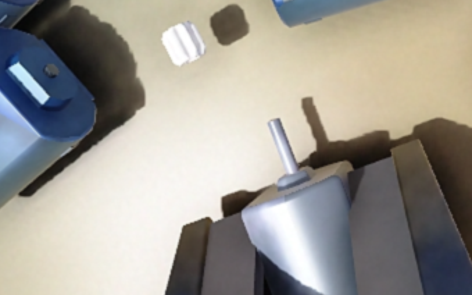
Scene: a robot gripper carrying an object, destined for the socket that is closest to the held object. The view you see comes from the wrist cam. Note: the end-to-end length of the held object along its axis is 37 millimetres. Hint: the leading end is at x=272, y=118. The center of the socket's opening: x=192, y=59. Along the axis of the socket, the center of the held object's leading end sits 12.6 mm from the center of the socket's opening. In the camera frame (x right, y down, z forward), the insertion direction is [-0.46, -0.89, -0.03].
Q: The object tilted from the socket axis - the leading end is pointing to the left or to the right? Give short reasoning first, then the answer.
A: Leading end at x=272, y=118
20 mm back along its center line: x=322, y=248
If it were straight, that would be at x=336, y=242
The difference has a component of 15.1 px to the left
At about 7.03 px/mm, that's 15.1 / 7.03 = 2.1 mm
Its tail end leans asin(2.1 / 20) = 6° that way, so its leading end points to the right
=> Right
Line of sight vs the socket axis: 82°
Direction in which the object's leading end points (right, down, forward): [-0.36, -0.93, -0.03]
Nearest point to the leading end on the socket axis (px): x=233, y=138
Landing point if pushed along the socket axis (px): x=232, y=40
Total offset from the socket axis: 6.2 mm
